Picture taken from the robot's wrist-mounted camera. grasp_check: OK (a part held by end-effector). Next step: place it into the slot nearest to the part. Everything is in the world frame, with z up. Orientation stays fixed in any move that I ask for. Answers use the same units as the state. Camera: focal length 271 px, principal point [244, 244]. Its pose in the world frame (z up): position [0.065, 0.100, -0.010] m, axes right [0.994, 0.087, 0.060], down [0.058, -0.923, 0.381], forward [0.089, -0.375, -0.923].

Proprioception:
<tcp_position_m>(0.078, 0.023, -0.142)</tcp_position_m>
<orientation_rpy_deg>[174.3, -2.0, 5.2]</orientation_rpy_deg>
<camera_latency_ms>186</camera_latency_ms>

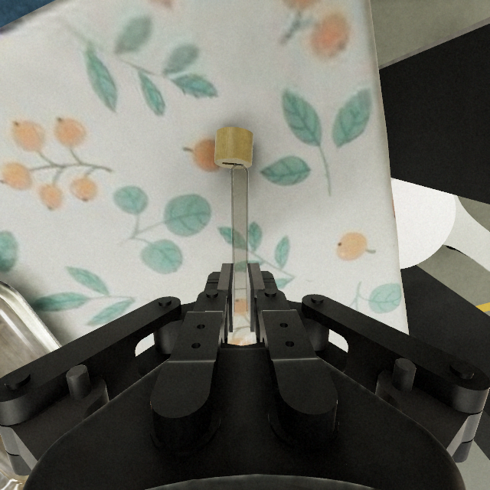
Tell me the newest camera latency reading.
186 ms
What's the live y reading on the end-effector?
0.023 m
